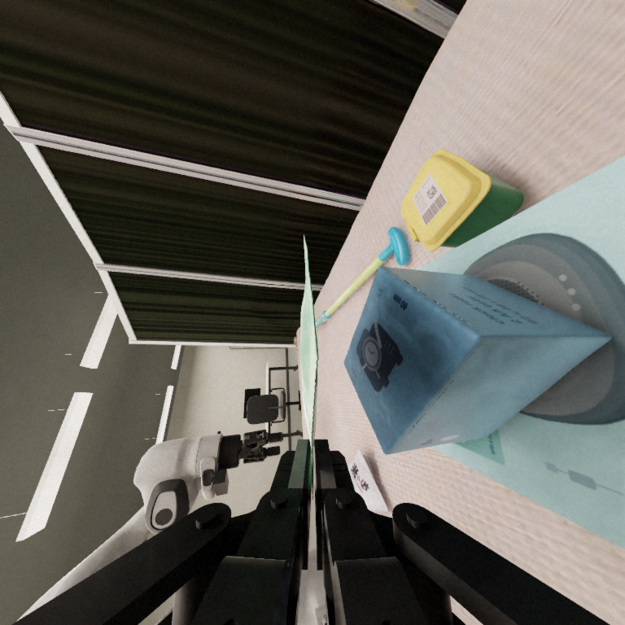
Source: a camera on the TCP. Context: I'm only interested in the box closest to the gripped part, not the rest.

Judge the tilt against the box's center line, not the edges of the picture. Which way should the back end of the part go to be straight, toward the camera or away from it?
Toward the camera, by 13.7°.

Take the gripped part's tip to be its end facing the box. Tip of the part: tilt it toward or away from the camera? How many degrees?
Away, 13.7°

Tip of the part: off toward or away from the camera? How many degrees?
Toward, 13.7°
